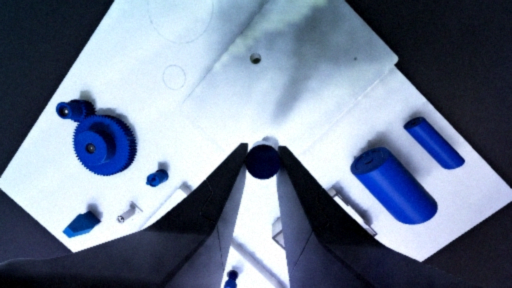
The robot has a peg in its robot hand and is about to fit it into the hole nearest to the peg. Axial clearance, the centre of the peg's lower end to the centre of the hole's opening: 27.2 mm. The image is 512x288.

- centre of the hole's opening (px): x=269, y=144
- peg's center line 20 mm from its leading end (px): x=261, y=154
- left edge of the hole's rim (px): x=260, y=144
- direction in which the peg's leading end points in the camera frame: [0.02, -0.05, 1.00]
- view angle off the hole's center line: 9.4°
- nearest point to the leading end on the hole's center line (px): x=269, y=151
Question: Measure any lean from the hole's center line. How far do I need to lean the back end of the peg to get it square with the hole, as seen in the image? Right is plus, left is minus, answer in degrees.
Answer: -4.0°
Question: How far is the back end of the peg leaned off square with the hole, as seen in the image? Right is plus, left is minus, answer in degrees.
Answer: 4.0°
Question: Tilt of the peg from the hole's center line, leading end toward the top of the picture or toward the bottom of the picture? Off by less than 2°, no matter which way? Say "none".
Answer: down
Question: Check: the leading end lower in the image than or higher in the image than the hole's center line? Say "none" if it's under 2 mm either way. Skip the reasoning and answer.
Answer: none
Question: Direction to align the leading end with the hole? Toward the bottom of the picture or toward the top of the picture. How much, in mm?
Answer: 0.3 mm up
